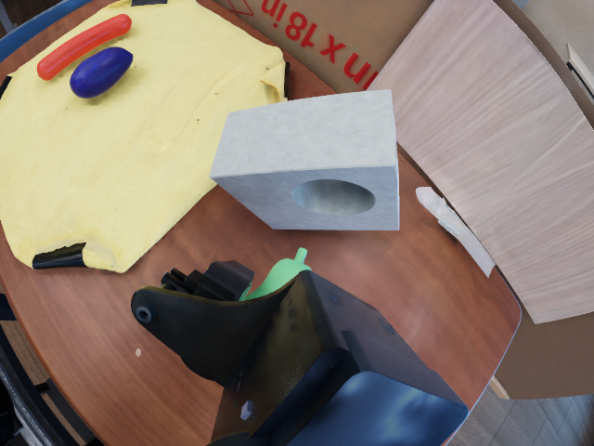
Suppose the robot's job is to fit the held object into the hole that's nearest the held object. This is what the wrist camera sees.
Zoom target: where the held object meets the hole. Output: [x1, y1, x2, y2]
[210, 100, 420, 310]
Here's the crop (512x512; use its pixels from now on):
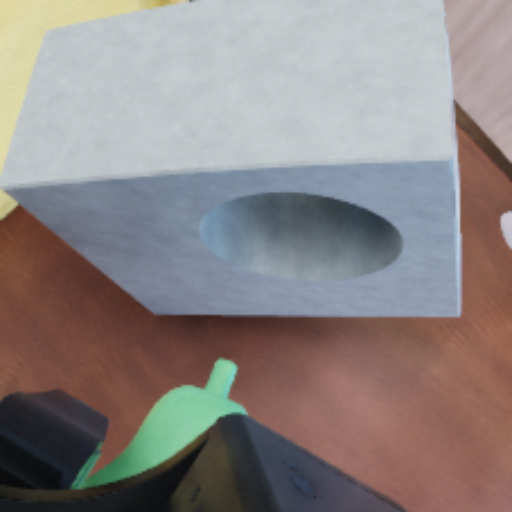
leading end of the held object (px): [228, 361]
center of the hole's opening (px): [300, 242]
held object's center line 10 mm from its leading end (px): [209, 410]
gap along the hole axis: 24.4 mm
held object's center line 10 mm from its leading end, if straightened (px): [221, 412]
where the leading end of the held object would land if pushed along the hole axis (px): [242, 245]
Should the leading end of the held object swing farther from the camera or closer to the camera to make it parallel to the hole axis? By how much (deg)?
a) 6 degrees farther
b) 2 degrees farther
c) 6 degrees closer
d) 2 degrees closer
a
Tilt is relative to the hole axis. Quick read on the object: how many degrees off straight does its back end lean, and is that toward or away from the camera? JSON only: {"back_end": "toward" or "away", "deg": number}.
{"back_end": "away", "deg": 6}
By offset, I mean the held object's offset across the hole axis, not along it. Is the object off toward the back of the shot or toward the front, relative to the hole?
Toward the back
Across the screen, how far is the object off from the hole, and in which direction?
11.4 mm to the left
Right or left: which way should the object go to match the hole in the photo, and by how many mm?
Right, 11.4 mm
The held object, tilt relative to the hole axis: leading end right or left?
right
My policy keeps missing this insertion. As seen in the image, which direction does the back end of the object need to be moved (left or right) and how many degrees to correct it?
Right, 14 degrees
